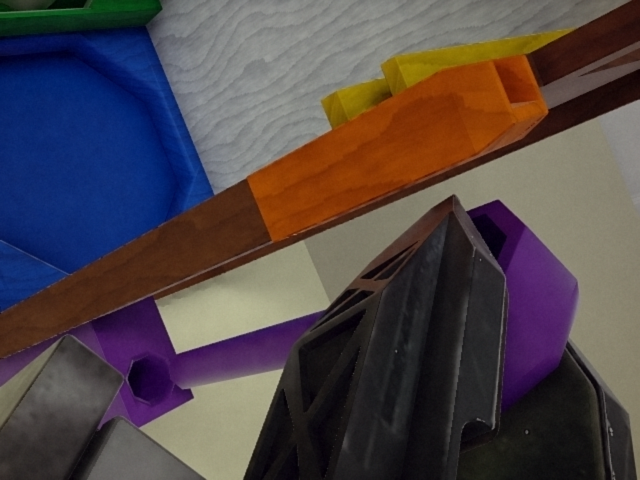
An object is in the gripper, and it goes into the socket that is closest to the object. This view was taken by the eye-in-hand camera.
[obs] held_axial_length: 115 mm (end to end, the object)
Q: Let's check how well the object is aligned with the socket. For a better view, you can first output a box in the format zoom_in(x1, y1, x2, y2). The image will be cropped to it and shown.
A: zoom_in(100, 280, 290, 470)
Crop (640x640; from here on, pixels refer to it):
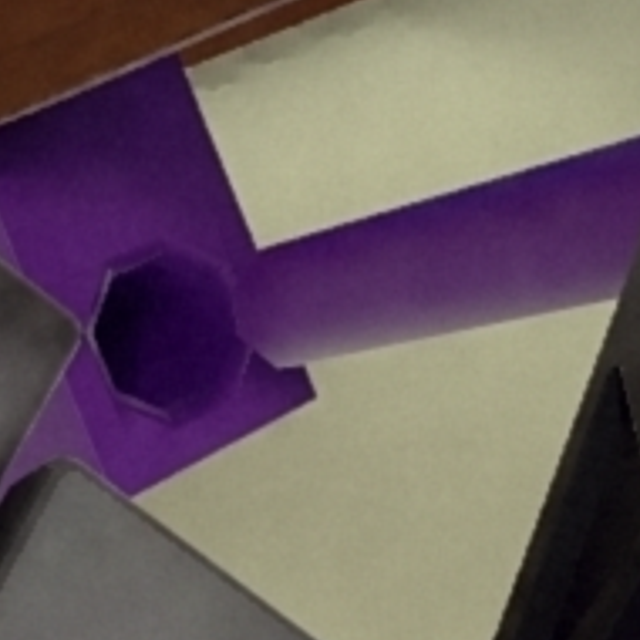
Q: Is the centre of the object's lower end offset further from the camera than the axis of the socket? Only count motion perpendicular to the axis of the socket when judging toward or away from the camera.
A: yes
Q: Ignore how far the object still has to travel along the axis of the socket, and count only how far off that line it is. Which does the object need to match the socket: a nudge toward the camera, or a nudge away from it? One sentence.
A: It needs a nudge toward the camera.
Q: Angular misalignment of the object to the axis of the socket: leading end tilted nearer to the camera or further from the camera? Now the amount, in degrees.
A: 8° further
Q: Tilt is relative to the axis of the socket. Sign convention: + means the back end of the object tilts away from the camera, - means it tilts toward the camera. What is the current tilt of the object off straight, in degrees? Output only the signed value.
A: -8
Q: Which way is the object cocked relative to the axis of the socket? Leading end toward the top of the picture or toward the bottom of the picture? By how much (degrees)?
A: 1° up
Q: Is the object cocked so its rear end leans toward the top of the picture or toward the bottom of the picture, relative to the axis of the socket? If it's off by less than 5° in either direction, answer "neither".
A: neither
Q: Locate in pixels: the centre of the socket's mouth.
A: [172, 330]
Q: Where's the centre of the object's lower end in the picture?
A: [274, 308]
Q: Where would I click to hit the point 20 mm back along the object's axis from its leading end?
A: [395, 278]
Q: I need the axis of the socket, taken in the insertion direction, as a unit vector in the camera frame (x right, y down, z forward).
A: [-0.67, 0.27, 0.69]
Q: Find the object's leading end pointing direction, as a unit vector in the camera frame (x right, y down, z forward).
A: [-0.56, 0.24, 0.79]
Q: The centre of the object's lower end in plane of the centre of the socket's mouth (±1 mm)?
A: no
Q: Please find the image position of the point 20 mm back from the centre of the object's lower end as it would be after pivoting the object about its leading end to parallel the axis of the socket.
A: [428, 264]
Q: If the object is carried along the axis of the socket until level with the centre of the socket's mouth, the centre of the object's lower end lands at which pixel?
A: [224, 323]
